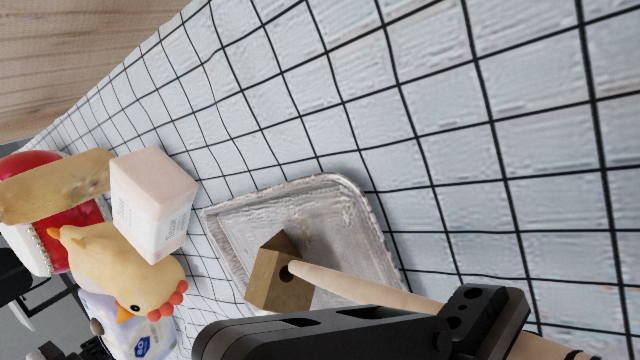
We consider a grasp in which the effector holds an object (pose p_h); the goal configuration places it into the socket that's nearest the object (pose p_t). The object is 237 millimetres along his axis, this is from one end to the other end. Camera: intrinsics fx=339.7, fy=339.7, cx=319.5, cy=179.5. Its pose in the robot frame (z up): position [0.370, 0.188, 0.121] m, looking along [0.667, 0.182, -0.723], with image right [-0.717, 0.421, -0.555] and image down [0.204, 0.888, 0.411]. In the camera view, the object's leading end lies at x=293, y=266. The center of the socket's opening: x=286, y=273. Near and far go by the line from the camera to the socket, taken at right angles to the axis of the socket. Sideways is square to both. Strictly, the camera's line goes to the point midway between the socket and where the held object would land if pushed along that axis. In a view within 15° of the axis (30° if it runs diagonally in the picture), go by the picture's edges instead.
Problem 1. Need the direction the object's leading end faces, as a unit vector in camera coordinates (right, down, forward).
[-0.44, 0.09, 0.89]

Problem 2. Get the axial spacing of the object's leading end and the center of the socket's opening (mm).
14 mm

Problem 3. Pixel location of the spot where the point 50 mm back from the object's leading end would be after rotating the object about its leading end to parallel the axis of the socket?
x=326, y=275

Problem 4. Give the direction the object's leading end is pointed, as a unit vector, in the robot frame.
[0.93, 0.06, -0.36]

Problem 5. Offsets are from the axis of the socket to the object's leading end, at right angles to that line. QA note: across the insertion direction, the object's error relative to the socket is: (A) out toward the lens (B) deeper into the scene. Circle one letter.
A

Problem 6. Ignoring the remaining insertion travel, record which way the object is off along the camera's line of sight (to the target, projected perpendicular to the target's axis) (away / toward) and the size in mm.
Toward, 3 mm

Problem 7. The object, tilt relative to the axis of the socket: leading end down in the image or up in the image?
Up

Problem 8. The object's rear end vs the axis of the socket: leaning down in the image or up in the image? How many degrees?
Down, 2.2 degrees

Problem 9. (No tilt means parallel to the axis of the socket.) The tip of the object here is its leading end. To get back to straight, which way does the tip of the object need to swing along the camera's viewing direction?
Toward the camera

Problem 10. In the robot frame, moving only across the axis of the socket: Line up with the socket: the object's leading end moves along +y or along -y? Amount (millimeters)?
+y, 7 mm
